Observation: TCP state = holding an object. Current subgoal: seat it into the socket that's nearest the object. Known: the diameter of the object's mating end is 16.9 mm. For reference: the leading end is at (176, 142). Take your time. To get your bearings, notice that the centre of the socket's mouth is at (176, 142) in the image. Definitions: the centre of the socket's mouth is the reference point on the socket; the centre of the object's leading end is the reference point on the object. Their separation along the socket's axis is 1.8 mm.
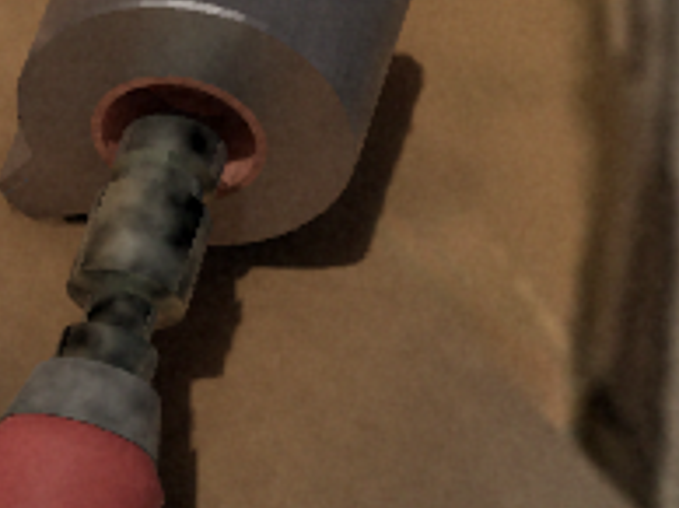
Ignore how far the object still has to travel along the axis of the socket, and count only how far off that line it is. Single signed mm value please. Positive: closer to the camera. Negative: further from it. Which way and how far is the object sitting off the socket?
2.4
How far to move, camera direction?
2.4 mm away from the camera.
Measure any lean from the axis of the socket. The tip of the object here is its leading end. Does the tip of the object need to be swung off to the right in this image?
Yes.
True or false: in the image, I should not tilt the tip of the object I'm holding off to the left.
True
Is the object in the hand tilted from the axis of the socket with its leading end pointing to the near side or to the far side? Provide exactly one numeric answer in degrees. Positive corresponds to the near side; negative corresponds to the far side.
4
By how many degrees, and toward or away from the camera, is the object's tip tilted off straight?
4 degrees, toward the camera.
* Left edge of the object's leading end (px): (124, 129)
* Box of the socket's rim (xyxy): [101, 84, 256, 194]
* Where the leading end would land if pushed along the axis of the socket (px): (180, 131)
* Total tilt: 4 degrees
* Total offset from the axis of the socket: 2.4 mm
